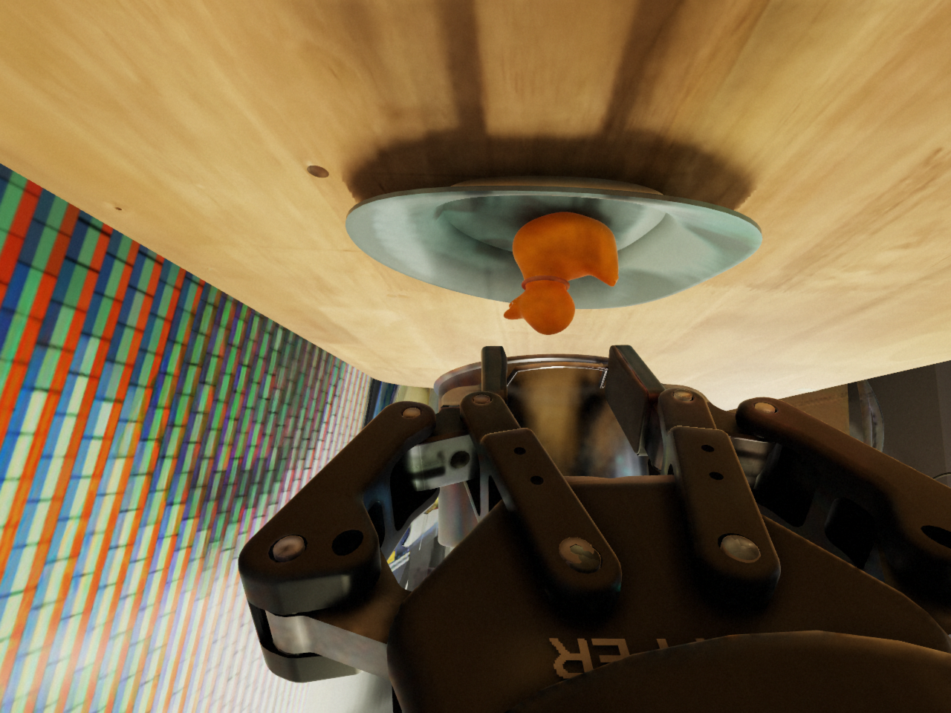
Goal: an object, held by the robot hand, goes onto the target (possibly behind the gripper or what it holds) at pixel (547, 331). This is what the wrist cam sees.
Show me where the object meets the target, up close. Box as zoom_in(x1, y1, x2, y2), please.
zoom_in(420, 240, 700, 520)
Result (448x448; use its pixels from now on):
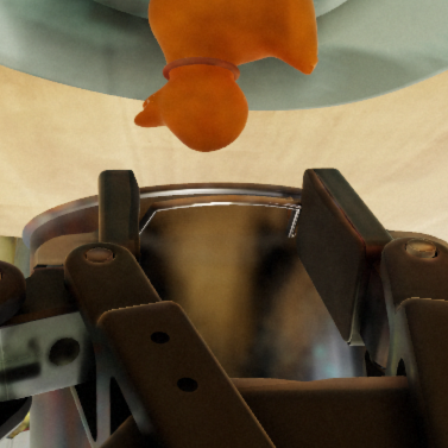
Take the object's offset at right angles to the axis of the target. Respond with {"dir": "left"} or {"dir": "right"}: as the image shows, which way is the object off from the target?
{"dir": "left"}
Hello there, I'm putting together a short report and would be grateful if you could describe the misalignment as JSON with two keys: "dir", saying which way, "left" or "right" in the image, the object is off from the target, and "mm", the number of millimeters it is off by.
{"dir": "left", "mm": 3.3}
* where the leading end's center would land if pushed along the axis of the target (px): [192, 155]
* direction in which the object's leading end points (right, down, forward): [-0.02, -0.95, 0.31]
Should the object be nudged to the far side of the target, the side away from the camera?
No
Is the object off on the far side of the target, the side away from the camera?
Yes
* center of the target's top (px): [204, 146]
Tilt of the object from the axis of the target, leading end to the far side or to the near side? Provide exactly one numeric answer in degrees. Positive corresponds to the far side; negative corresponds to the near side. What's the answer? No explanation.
5
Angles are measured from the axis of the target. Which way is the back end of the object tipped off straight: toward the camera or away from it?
The back end is tipped toward the camera.
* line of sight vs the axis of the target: 75 degrees
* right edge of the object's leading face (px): [358, 225]
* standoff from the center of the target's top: 23.0 mm
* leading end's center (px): [187, 232]
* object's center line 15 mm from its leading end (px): [190, 283]
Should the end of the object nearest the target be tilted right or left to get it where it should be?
right
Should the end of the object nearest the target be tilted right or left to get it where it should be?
right
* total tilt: 9 degrees
